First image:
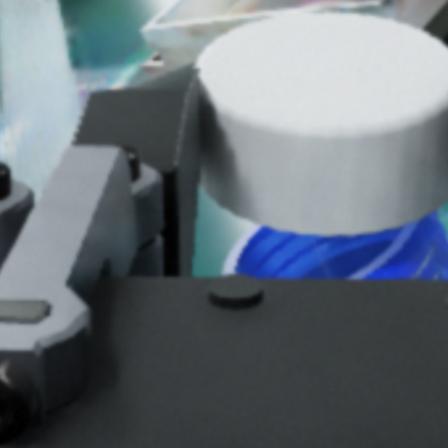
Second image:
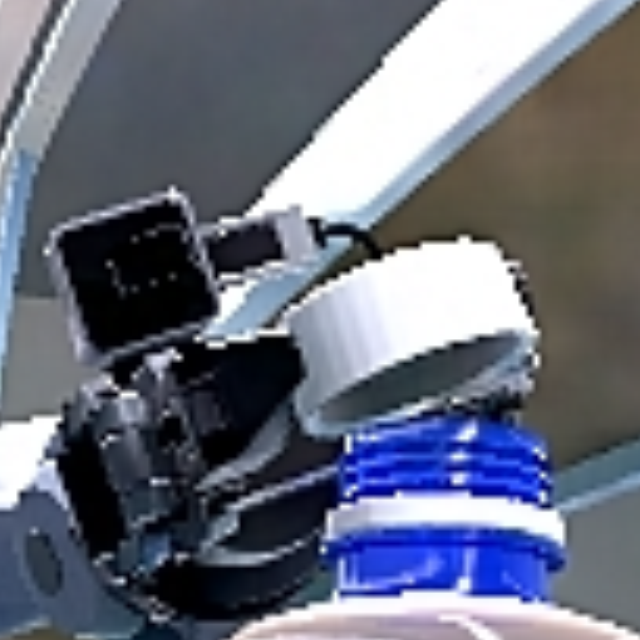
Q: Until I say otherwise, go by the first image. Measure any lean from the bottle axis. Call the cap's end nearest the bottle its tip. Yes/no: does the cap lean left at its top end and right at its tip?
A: no
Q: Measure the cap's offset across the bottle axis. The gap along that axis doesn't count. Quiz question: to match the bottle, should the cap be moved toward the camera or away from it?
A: Toward it
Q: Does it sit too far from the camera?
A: Yes.
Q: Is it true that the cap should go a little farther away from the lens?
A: No
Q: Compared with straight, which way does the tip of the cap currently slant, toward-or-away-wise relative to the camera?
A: Away from the camera
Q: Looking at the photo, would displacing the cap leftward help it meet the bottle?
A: Yes
